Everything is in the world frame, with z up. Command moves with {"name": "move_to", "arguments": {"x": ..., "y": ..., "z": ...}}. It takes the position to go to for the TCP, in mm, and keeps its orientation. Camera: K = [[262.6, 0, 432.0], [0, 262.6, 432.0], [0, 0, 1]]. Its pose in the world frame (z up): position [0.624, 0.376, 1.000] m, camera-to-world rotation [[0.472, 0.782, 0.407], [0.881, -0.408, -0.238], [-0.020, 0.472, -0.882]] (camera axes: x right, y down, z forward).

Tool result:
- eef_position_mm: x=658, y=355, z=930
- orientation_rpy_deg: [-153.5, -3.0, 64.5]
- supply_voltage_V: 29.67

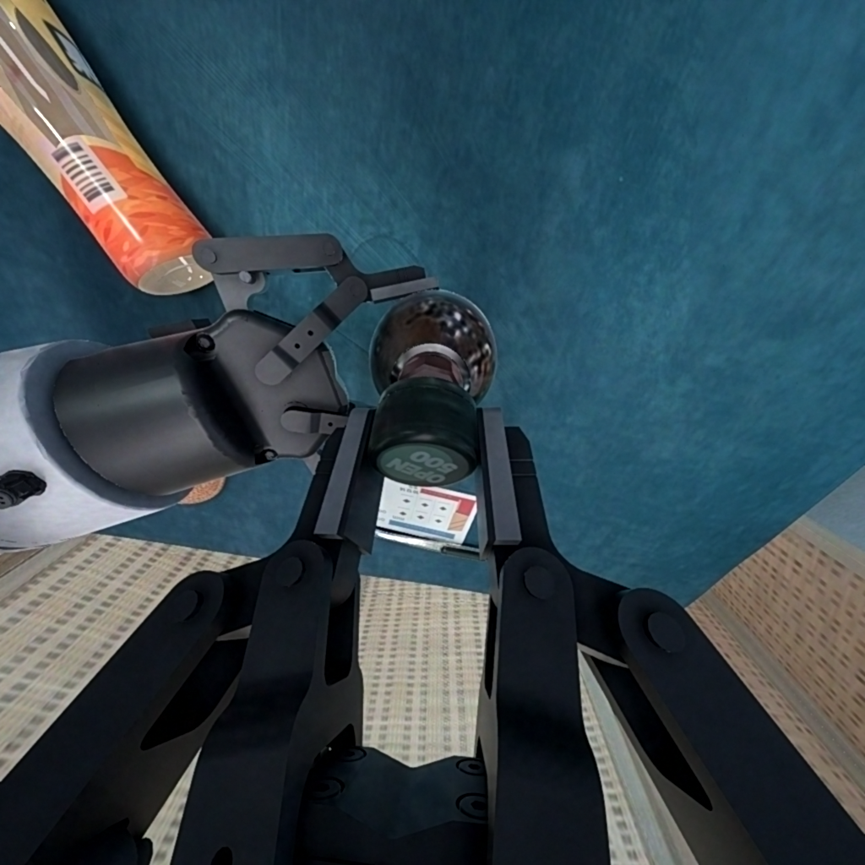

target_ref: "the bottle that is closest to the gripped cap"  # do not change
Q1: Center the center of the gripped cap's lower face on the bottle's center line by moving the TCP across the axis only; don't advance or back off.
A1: {"name": "move_to", "arguments": {"x": 658, "y": 355, "z": 930}}
